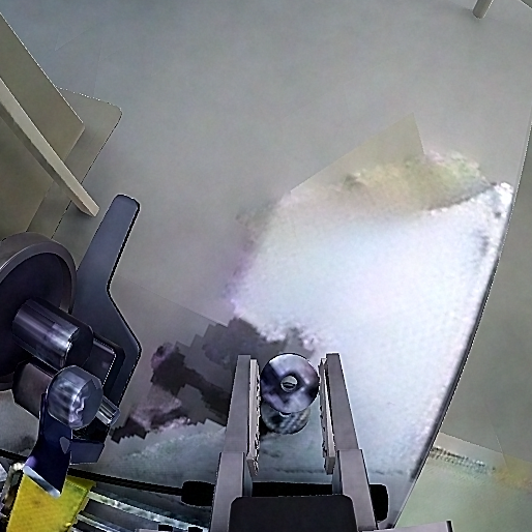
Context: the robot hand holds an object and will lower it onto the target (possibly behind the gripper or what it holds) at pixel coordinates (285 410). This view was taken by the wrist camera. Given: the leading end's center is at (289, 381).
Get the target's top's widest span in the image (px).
50
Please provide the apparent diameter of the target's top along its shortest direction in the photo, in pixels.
48
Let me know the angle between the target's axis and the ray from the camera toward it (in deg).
6
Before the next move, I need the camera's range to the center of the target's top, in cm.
19.2 cm
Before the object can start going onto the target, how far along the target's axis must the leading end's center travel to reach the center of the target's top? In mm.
Hard to tell from nearly end-on: probably 6 to 27 mm. A side view would settle it.
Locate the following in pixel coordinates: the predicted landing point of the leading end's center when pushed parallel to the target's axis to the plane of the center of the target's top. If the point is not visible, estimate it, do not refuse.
(289, 379)
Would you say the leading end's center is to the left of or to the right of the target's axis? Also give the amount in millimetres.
2 mm right
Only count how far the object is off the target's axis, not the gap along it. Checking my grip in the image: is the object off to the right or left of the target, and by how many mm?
Right, 2 mm
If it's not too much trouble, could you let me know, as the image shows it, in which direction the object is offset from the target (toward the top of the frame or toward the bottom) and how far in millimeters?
Toward the top of the frame, 14 mm
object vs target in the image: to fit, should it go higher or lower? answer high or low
low
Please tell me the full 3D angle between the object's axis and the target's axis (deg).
5
